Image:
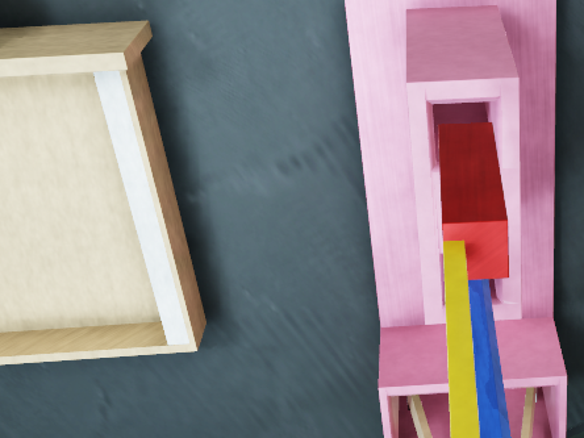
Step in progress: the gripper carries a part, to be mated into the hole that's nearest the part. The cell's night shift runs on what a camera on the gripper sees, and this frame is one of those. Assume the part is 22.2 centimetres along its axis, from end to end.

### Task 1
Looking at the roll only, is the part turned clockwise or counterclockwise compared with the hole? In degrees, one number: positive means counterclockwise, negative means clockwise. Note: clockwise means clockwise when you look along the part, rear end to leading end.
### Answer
-0.1
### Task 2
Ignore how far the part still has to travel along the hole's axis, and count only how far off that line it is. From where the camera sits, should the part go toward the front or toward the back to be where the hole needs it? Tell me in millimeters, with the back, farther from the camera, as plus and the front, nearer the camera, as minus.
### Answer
+8 mm
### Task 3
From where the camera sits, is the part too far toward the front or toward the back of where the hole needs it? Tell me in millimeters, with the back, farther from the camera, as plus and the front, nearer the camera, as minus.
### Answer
-8 mm
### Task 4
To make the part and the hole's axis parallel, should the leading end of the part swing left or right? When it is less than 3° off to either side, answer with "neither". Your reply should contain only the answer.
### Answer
neither
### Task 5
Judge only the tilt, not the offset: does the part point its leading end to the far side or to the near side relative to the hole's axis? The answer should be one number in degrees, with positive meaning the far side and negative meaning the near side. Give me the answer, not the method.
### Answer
-1.2
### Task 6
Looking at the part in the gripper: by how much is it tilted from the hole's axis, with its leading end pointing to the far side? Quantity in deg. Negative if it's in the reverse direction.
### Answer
-1.2
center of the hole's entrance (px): (465, 135)
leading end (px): (466, 149)
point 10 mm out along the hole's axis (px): (466, 147)
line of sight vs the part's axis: 22.3°
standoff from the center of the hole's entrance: 32 mm
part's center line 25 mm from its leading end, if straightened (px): (471, 185)
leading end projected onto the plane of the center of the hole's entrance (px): (460, 109)
